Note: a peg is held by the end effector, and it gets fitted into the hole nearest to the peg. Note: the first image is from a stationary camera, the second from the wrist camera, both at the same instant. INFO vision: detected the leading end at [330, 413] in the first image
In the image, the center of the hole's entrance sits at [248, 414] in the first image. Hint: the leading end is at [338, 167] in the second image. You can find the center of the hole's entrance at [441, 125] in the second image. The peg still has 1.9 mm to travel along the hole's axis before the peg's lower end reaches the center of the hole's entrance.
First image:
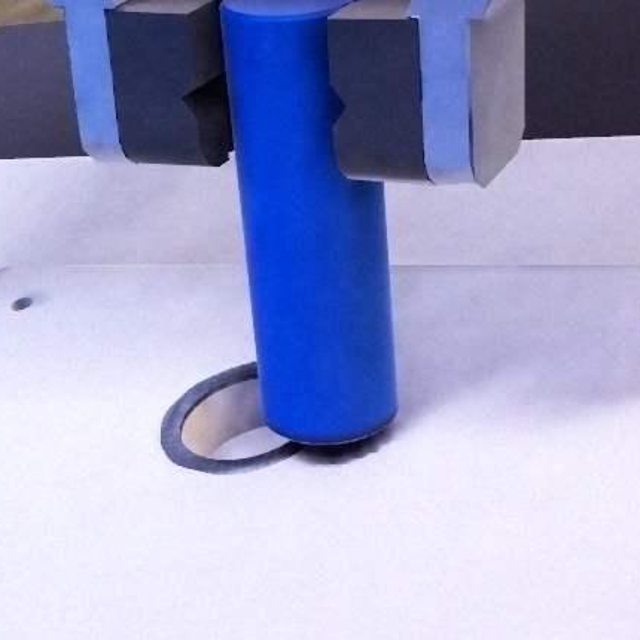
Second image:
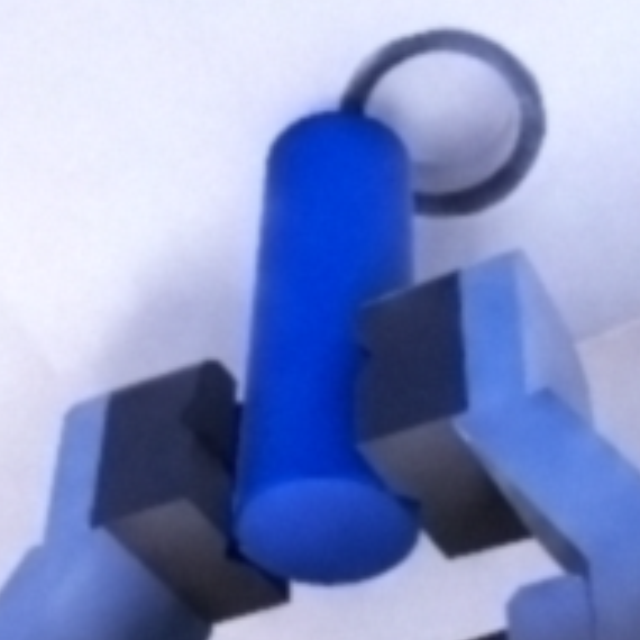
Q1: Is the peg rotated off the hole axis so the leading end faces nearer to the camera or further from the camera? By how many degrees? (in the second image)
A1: Nearer, 11°
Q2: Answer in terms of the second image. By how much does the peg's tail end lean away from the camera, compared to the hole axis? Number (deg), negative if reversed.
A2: 11
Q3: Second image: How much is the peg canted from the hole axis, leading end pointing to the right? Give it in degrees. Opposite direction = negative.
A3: 2
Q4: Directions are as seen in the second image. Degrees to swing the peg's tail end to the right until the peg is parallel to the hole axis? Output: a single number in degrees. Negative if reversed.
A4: 2
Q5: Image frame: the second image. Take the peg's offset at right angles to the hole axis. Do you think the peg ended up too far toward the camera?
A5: No
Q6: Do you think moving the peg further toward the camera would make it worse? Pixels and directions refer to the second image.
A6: No
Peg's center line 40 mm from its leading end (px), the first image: [301, 80]
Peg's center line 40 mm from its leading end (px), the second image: [328, 450]
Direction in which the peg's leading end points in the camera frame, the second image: [0.07, -0.69, 0.72]
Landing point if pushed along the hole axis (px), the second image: [338, 159]
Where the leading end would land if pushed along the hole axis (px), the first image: [334, 425]
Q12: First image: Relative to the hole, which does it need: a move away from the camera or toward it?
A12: away
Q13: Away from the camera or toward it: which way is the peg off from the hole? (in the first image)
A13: toward
